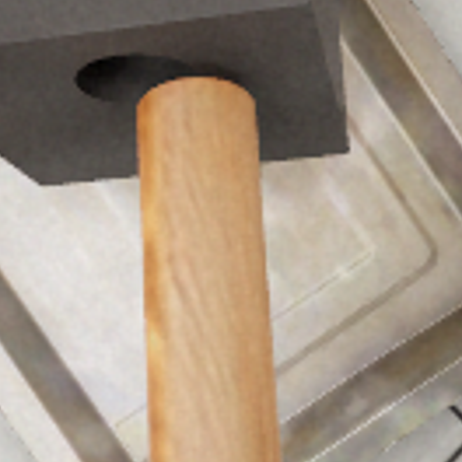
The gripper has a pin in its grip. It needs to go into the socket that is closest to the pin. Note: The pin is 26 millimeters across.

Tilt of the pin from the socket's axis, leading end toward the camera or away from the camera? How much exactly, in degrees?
9° away
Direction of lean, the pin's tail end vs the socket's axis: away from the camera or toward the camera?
Toward
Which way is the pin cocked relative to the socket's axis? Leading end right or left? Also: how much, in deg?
0°
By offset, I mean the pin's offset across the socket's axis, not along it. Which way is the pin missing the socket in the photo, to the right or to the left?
It's missing it to the right.
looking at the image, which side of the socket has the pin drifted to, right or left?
right
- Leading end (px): (196, 106)
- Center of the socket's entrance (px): (137, 80)
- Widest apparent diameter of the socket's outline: 124 px
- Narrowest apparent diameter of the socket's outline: 50 px
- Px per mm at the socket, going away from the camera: 1.8
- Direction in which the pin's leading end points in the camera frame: [-0.07, -0.93, 0.35]
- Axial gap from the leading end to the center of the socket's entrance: 6.6 mm
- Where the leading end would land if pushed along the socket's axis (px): (195, 78)
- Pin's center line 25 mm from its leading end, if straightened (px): (201, 215)
